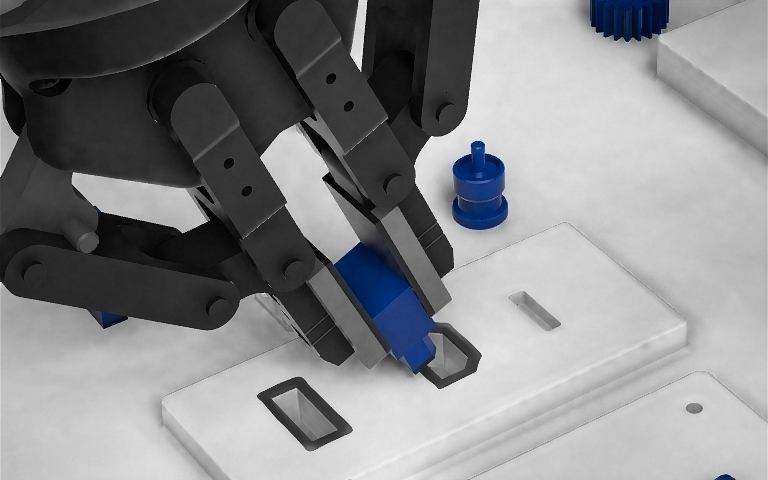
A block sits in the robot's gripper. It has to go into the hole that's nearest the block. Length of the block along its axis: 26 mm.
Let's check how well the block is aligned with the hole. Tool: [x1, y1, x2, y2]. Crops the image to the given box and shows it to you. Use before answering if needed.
[240, 190, 500, 450]
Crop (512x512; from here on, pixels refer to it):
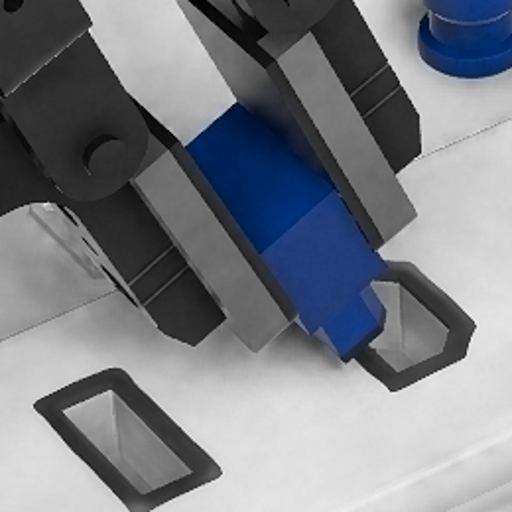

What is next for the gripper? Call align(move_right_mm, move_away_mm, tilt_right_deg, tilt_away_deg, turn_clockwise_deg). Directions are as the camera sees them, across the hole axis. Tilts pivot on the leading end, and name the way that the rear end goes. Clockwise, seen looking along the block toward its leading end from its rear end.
align(6.7, 3.8, 20, 12, 0)

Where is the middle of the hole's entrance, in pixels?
[389, 317]

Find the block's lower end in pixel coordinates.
[332, 306]

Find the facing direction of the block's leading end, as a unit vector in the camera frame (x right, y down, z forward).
[0.38, 0.59, 0.71]

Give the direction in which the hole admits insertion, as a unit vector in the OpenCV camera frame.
[0.05, 0.80, 0.60]

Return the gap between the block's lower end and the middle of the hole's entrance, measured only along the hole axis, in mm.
5 mm

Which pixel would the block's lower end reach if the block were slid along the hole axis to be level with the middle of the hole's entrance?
[334, 340]

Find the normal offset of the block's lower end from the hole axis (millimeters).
8 mm
